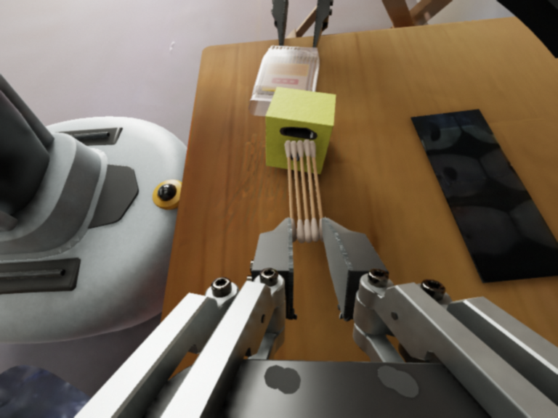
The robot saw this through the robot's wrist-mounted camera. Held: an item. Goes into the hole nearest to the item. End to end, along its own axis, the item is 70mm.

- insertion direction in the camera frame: [0.18, -0.79, 0.59]
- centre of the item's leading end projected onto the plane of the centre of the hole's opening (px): (300, 134)
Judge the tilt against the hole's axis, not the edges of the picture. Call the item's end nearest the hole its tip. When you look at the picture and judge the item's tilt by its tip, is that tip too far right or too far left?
The tip is too far left.
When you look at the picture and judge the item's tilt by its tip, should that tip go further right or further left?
The tip should go further right.
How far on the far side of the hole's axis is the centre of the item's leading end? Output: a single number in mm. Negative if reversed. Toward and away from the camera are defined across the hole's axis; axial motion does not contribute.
1
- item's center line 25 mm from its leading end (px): (302, 172)
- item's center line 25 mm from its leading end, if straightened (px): (294, 165)
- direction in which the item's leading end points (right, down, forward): [-0.03, -0.92, 0.39]
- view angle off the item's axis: 50.9°
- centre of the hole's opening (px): (298, 132)
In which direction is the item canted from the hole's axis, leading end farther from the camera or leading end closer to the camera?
closer
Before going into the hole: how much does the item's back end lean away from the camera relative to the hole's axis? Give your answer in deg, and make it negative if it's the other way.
12.6
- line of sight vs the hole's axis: 35.2°
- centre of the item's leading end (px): (299, 140)
